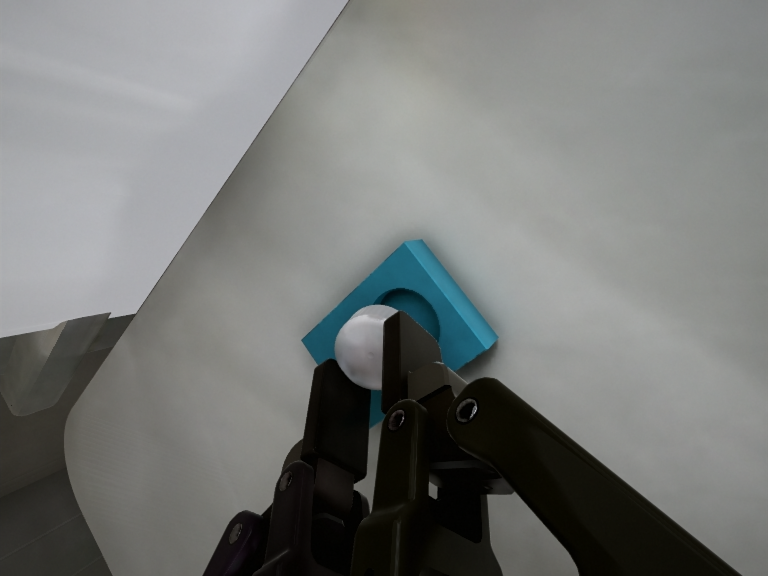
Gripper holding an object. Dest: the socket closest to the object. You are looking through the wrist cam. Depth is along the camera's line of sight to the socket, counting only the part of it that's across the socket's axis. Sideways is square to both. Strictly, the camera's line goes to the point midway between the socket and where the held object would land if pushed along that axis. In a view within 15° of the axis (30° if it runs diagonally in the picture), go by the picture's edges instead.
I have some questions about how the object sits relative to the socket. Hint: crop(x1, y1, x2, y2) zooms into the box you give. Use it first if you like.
crop(330, 240, 520, 430)
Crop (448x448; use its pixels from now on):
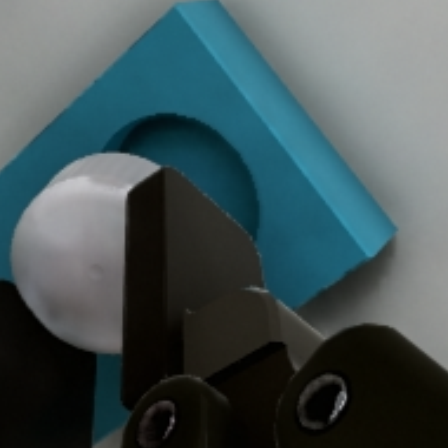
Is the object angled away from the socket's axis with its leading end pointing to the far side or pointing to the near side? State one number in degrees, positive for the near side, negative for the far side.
-6.5
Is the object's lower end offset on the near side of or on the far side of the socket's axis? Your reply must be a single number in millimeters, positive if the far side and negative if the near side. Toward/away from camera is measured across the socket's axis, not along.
-2.3
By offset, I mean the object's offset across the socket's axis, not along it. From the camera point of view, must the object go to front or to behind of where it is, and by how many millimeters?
To behind, 2.3 mm
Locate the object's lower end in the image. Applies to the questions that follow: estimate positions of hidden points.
(120, 237)
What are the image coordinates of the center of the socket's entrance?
(171, 205)
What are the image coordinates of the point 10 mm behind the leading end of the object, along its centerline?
(100, 265)
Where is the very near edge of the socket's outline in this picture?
(246, 165)
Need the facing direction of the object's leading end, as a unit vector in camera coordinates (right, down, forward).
[0.28, -0.28, 0.92]
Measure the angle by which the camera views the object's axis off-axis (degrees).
29.3°
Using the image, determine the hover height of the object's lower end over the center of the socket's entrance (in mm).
22.8 mm
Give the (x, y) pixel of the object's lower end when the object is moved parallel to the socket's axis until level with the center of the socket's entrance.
(183, 204)
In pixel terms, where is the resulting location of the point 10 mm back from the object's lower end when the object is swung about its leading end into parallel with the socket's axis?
(87, 255)
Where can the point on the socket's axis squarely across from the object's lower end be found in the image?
(107, 239)
